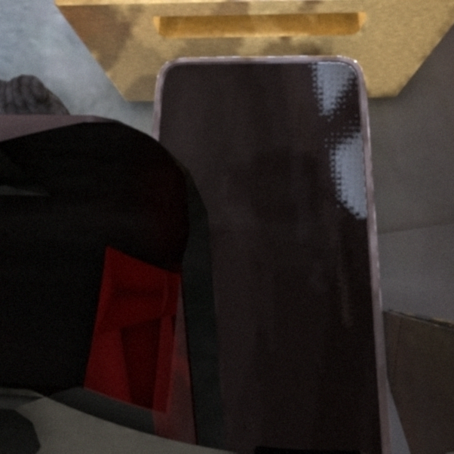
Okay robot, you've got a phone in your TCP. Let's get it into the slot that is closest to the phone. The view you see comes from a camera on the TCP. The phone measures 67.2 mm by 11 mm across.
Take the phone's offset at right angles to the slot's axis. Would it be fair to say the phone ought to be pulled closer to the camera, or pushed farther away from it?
pulled

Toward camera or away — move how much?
2.0 mm toward the camera.

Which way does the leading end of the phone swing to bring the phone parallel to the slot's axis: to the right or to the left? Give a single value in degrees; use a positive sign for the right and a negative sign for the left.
-1

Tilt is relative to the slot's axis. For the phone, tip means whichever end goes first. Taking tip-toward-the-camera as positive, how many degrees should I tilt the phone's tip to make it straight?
-5 degrees

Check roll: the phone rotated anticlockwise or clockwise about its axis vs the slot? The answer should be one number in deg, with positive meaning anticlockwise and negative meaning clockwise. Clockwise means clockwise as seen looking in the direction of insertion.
+3

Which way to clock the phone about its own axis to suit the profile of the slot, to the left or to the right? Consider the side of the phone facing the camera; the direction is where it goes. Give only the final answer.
right

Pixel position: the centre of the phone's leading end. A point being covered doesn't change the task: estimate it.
[258, 60]

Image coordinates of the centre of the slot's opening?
[258, 26]

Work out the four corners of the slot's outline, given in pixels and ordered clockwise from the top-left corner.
[151, 16], [367, 12], [358, 34], [160, 38]

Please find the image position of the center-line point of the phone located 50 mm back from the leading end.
[257, 215]

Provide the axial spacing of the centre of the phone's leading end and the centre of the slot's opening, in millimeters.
12.3 mm

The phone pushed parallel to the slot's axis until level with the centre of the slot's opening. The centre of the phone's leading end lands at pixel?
[258, 29]

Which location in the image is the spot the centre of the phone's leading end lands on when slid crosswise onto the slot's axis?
[258, 58]
